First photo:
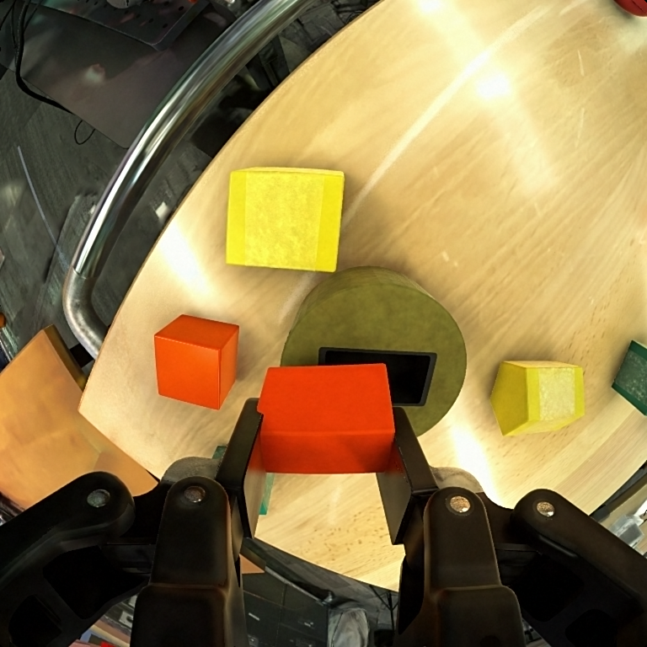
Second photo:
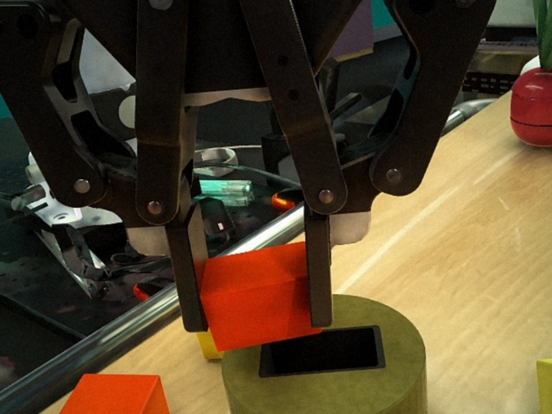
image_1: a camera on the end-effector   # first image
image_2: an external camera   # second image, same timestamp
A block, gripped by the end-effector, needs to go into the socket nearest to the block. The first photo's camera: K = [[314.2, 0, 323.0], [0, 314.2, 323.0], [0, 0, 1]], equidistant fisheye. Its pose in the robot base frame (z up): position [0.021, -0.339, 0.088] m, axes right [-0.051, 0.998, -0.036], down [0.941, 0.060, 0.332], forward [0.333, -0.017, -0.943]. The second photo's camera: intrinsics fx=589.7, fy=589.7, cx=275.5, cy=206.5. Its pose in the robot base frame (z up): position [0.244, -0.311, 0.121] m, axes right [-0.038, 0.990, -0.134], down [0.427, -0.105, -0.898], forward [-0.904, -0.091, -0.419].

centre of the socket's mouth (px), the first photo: (376, 379)
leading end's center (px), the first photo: (327, 384)
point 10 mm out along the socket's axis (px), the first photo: (379, 393)
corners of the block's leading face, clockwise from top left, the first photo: (267, 365), (385, 361), (383, 400), (278, 402)
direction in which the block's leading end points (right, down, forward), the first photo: [0.04, -0.59, 0.80]
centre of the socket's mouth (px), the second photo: (321, 350)
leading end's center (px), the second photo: (267, 321)
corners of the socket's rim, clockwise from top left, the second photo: (268, 336), (372, 327), (379, 365), (265, 374)
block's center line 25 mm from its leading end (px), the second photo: (256, 275)
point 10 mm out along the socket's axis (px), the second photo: (318, 327)
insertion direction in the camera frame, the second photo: [0.13, 0.90, 0.42]
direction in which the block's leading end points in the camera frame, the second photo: [0.13, 0.73, 0.67]
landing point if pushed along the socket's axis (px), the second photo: (271, 348)
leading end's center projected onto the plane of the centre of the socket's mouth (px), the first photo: (328, 368)
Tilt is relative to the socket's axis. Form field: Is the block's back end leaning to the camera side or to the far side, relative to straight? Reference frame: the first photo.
The back end leans 17° to the far side.
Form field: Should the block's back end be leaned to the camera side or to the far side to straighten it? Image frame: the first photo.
The back end should be leaned 17° to the camera side.
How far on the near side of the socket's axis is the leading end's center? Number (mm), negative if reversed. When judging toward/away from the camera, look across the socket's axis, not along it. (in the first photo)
6.6
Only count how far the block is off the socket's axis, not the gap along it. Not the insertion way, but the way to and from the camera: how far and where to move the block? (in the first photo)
6.6 mm farther from the camera
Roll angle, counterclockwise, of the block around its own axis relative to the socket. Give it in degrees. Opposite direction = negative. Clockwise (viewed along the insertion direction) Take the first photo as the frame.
7
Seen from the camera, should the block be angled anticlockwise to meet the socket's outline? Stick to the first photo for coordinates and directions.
No
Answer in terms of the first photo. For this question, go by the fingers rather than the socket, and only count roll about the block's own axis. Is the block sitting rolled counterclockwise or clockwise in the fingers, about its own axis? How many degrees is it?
counterclockwise, 9 deg
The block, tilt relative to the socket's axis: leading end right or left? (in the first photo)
right
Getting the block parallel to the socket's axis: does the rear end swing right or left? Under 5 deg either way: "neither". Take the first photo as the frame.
neither
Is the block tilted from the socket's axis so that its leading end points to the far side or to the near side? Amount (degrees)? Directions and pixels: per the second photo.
far side, 17 deg
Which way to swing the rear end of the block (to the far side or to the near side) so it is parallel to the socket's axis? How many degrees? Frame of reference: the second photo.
far side, 17 deg
